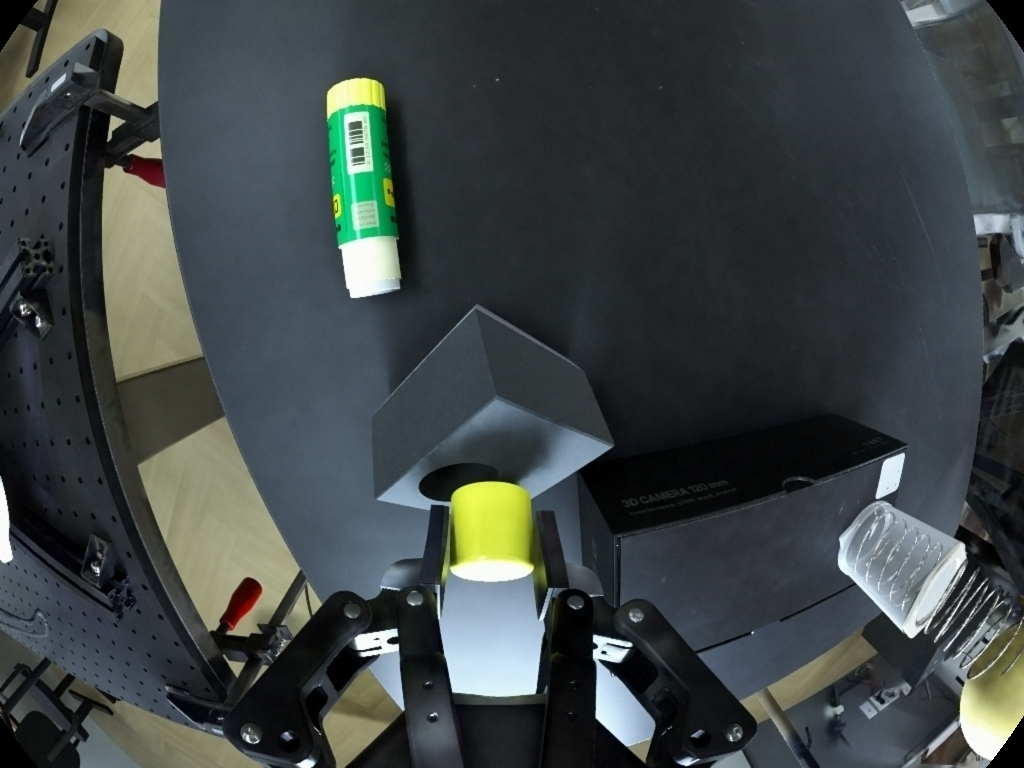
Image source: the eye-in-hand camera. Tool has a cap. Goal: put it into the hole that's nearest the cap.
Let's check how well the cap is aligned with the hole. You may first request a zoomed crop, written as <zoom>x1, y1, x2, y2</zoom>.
<zoom>370, 360, 590, 580</zoom>
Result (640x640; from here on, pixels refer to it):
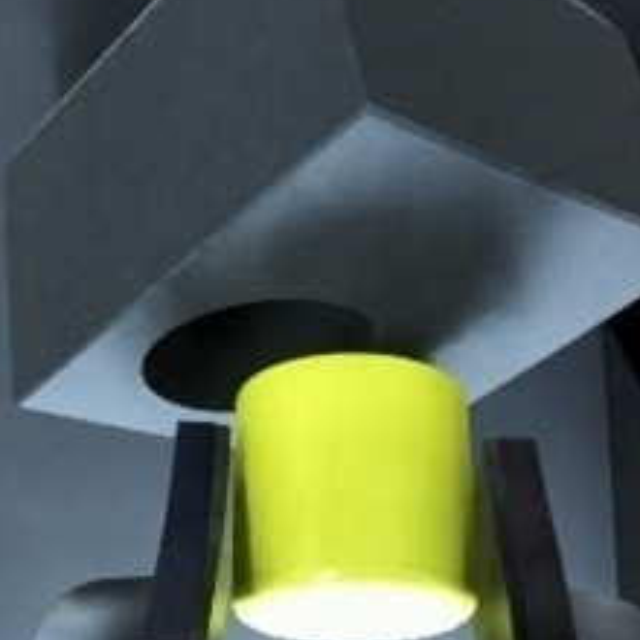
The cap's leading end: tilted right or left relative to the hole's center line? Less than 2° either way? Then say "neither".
right
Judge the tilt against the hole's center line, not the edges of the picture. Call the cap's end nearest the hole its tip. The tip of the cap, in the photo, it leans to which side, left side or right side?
right
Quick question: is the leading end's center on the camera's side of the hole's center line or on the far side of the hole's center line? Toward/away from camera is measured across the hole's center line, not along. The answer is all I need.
far side
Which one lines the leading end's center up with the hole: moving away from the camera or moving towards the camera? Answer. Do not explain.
towards
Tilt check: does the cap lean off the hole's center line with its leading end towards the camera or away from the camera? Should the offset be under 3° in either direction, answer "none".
none
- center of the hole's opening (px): (261, 360)
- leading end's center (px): (352, 405)
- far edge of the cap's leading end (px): (357, 449)
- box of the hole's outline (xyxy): [141, 299, 378, 412]
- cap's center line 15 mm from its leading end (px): (353, 509)
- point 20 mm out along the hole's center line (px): (286, 499)
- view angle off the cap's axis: 65°
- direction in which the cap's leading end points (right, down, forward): [-0.03, -0.76, 0.65]
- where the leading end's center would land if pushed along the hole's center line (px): (342, 359)
